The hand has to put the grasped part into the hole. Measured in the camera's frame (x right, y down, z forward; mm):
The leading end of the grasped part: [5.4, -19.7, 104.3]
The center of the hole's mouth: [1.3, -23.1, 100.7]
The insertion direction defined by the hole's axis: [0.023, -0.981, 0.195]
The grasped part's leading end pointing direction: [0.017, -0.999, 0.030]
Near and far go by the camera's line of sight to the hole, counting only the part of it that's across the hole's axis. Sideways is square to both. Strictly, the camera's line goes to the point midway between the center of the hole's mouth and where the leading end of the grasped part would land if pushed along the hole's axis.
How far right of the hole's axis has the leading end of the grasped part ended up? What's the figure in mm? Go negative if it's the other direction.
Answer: 4
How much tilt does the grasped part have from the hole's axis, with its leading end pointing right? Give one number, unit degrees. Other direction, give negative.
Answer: 0
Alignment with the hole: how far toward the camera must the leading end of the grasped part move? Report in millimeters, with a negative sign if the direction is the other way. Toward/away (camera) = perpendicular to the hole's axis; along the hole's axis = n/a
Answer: 4
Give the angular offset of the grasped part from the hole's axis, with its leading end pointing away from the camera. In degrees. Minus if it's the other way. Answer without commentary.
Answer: -9
